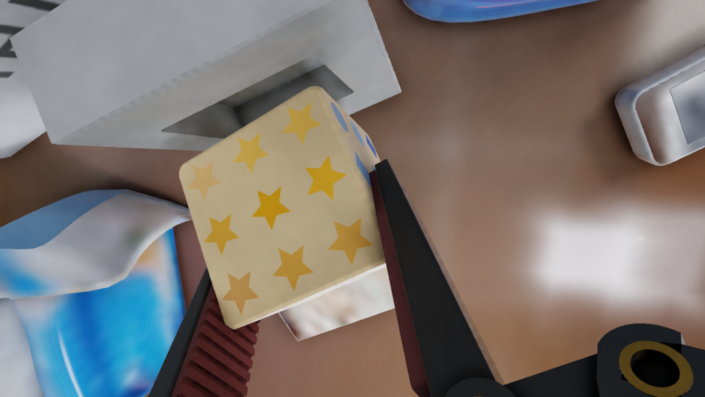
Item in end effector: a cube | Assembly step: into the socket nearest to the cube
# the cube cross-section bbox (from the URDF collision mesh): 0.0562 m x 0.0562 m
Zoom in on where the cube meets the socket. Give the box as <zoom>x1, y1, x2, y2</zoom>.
<zoom>50, 0, 380, 330</zoom>
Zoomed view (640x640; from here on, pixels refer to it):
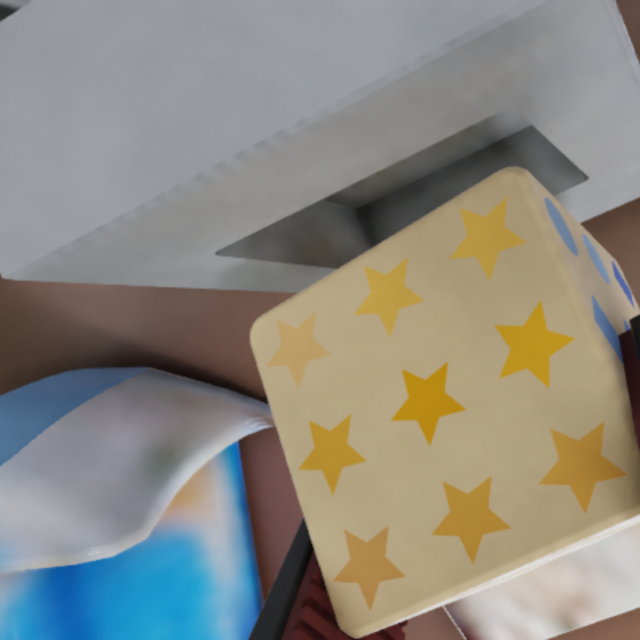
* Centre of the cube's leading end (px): x=455, y=286
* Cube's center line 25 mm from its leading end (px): x=500, y=398
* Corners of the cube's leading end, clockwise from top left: x=239, y=323, x=515, y=154, x=616, y=258, x=418, y=366
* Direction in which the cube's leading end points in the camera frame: [-0.39, -0.89, 0.23]
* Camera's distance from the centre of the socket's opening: 14.3 cm

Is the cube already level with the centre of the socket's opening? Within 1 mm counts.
No
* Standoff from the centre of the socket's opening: 15.5 mm
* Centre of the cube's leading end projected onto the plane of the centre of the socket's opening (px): x=427, y=213

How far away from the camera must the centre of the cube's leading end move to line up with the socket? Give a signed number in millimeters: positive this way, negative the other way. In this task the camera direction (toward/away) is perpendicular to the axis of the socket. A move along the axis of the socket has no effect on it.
-1.0

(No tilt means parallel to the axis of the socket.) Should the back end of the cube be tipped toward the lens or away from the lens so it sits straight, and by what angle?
Away from the lens, 15°

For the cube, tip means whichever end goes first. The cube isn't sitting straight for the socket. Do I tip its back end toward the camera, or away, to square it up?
Away
